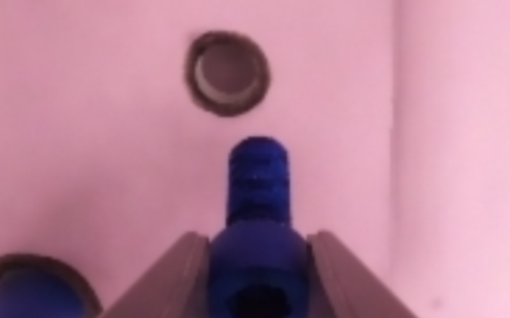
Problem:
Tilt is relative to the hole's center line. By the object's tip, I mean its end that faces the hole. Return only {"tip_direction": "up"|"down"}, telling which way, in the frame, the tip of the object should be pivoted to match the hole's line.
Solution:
{"tip_direction": "down"}
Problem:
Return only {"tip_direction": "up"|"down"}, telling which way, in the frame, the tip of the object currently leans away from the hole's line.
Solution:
{"tip_direction": "up"}
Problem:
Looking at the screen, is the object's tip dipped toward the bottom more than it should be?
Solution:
No
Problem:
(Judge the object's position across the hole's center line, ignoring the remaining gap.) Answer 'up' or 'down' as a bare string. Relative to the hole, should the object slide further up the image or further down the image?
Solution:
up
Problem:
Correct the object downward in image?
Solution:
No
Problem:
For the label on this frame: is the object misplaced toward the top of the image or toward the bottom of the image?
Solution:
Bottom
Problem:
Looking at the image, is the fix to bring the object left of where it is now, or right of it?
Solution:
The fix is to bring it left.
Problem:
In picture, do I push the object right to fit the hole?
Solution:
No
